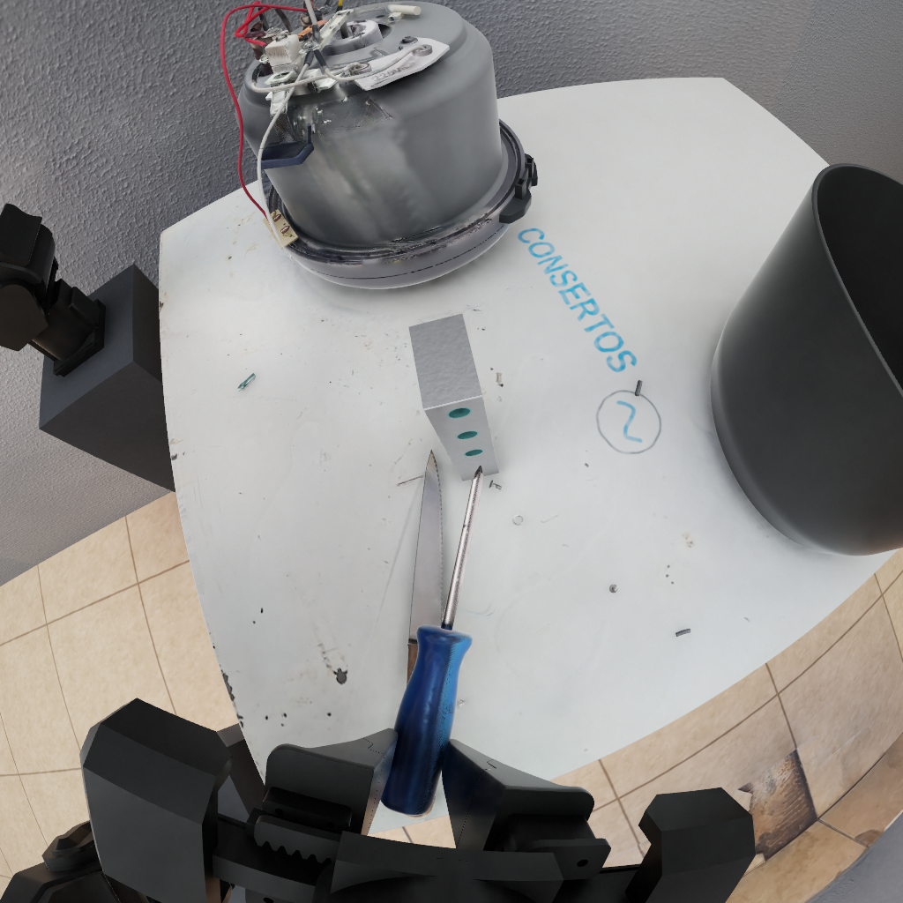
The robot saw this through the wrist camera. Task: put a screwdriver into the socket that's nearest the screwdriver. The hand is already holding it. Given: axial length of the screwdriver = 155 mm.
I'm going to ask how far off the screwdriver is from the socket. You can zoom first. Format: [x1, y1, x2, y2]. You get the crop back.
[410, 420, 530, 540]
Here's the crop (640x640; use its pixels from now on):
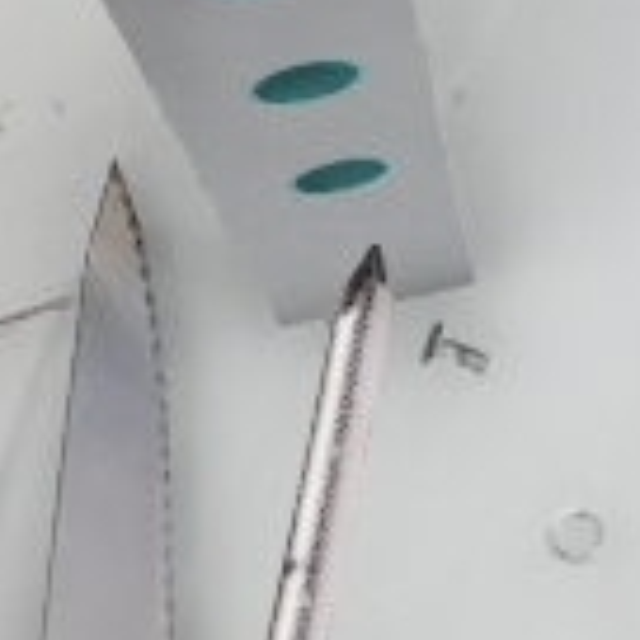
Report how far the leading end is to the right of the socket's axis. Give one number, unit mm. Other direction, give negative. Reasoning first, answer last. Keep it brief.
Leading end at (376, 246), socket at (306, 82)
Gap along the axis ≈ 14.8 mm
Pushed straight in, it lands at (339, 77)
Its miss has a component of 33.8 px to the right
Scale that way ≈ 12.19 px/mm
Offset = 33.8 / 12.19 = 2.8 mm
Answer: 2.8
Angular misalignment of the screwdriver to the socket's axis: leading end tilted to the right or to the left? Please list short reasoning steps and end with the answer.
Leading end at (376, 246)
30 mm back along its center line: (301, 612)
If it were straight, that would be at (454, 610)
The difference has a component of 151.4 px to the left
At about 12.94 px/mm, that's 151.4 / 12.94 = 11.7 mm
Its tail end leans asin(11.7 / 30) = 23° that way, so its leading end points to the right
Answer: right
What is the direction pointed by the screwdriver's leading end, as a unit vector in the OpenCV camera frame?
[0.21, -0.94, 0.27]
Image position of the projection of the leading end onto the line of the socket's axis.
(342, 252)
